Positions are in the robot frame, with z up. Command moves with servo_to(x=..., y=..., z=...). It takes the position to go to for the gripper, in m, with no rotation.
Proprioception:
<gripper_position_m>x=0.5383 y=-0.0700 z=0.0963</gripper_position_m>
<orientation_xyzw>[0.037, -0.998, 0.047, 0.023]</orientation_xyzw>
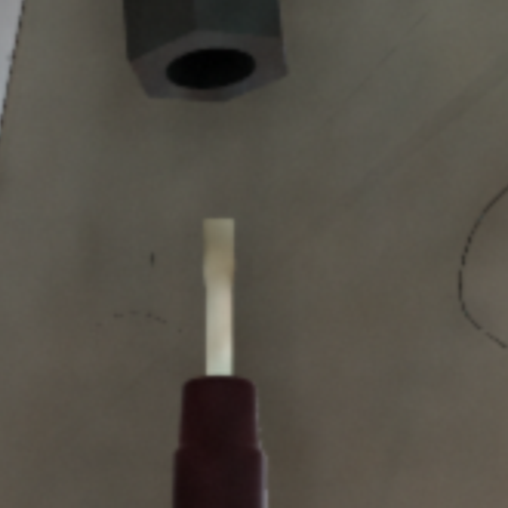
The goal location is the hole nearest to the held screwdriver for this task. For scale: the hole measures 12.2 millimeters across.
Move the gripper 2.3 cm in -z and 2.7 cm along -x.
servo_to(x=0.5113, y=-0.0700, z=0.0733)
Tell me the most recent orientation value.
[0.037, -0.998, 0.047, 0.023]
